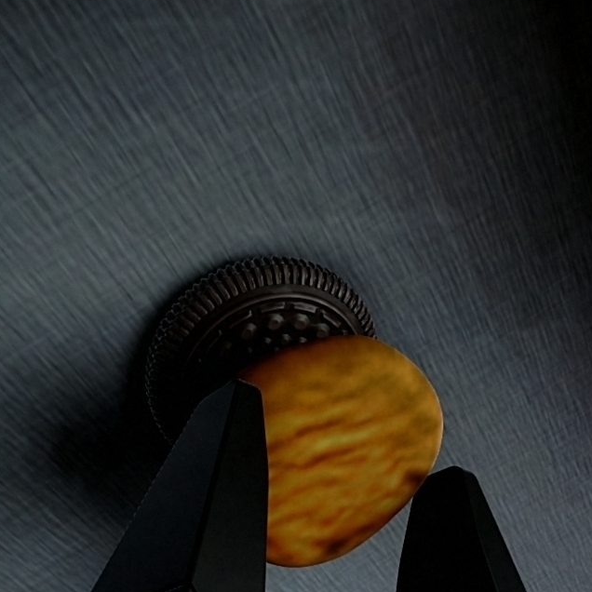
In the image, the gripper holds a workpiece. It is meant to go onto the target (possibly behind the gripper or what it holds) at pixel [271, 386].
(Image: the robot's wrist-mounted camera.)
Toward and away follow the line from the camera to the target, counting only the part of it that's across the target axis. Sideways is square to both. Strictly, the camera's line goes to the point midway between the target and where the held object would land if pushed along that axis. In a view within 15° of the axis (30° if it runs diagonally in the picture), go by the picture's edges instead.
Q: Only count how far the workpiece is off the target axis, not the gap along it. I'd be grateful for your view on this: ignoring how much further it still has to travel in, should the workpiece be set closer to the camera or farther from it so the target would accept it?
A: closer
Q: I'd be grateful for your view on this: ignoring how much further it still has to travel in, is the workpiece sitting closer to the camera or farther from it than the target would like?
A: farther
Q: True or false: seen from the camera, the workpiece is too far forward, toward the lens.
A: False
